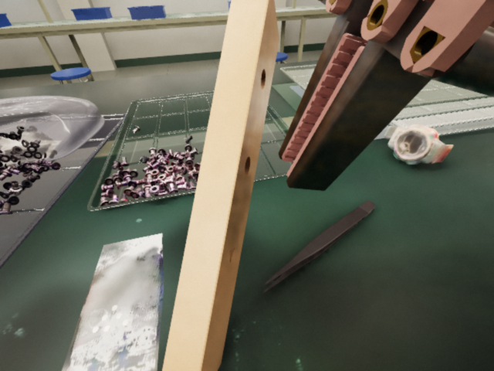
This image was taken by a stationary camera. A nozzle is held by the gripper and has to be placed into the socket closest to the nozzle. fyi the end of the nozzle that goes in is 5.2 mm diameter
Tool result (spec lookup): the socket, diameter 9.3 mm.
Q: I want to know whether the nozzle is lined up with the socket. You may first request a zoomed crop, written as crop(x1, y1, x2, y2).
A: crop(210, 100, 310, 200)
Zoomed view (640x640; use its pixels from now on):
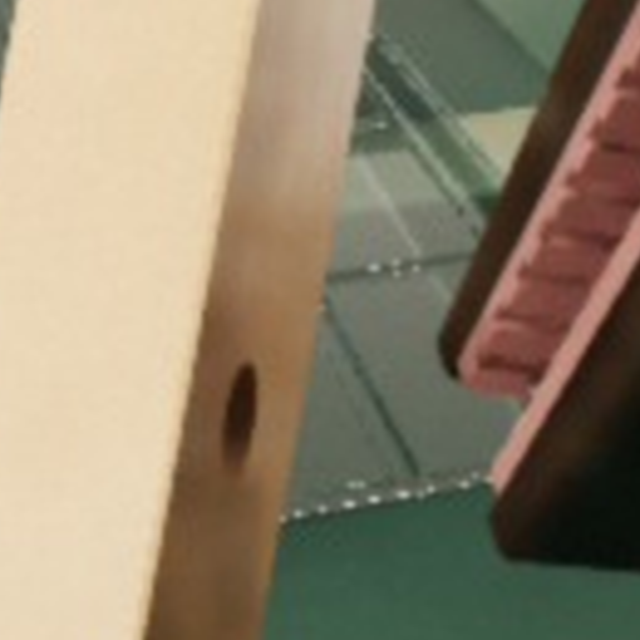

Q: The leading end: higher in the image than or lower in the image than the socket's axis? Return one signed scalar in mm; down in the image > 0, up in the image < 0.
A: -4.1

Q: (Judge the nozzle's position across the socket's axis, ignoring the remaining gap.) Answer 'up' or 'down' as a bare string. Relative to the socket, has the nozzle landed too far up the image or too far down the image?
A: up

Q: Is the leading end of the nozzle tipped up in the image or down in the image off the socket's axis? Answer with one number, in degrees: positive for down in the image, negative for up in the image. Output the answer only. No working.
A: 0

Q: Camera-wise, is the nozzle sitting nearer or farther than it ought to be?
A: farther

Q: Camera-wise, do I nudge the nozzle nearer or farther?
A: nearer

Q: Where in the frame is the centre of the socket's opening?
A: [240, 421]

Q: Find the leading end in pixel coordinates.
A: [523, 409]

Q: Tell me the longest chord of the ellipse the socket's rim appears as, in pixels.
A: 122

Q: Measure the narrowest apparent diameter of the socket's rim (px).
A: 31

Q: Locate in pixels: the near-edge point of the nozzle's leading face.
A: [522, 408]

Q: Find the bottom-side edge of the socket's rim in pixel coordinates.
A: [231, 481]

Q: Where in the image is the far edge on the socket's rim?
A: [255, 422]

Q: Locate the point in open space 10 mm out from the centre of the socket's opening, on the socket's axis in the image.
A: [366, 440]

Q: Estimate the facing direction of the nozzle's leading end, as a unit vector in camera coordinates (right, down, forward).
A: [-0.96, -0.17, 0.21]

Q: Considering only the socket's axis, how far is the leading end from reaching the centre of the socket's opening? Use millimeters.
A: 20.7 mm

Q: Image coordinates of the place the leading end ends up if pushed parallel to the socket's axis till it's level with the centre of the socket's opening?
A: [272, 373]
